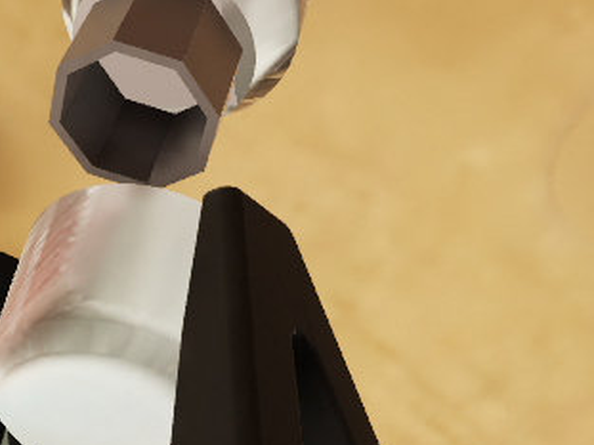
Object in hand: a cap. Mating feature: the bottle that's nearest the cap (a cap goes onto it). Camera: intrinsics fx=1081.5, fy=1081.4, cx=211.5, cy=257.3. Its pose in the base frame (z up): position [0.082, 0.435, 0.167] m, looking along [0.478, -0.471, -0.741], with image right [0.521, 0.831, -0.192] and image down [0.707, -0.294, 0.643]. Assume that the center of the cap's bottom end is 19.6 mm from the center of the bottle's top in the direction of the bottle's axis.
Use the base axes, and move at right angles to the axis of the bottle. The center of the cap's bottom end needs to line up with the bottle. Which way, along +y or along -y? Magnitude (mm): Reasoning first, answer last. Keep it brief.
Move right ≈ -8.1 mm, along [0.79, 0.62, 0.00]
Move to the far side ≈ -3.9 mm, along [0.62, -0.79, 0.00]
y: -8.1 × 0.62 + -3.9 × -0.79 = -1.9 mm
Answer: 1.9 mm -y
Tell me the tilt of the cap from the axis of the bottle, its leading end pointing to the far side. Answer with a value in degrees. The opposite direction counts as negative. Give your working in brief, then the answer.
Leading end at [146, 271]
20 mm back along its center line: [105, 418]
If it were straight, that would be at [97, 405]
The difference has a component of 10.1 px to the far side
At about 6.44 px/mm, that's 10.1 / 6.44 = 1.6 mm
Its tail end leans asin(1.6 / 20) = 5° that way, so its leading end points to the near side
Answer: -5
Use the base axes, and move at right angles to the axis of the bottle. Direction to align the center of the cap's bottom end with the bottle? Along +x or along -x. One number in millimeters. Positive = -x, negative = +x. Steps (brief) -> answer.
Move right ≈ -8.1 mm, along [0.79, 0.62, 0.00]
Move to the far side ≈ -3.9 mm, along [0.62, -0.79, 0.00]
x: -8.1 × 0.79 + -3.9 × 0.62 = -8.8 mm
Answer: 8.8
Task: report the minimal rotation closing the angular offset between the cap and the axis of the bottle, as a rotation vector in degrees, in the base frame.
[-1, -6, 0]
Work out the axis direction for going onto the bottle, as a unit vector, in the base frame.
[0.00, 0.00, -1.00]
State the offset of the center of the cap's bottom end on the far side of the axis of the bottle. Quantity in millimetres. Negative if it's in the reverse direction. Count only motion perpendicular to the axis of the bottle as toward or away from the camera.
3.9
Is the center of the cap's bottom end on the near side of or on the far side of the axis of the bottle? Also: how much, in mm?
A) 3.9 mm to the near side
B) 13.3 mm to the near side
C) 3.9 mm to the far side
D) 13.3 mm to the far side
C
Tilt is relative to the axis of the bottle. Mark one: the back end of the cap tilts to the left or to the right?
right
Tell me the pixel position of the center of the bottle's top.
[132, 120]
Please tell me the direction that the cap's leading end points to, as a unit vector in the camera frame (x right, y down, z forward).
[0.16, -0.72, 0.68]
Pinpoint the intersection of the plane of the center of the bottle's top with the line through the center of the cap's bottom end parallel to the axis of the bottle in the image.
[183, 169]
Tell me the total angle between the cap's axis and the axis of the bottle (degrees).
6
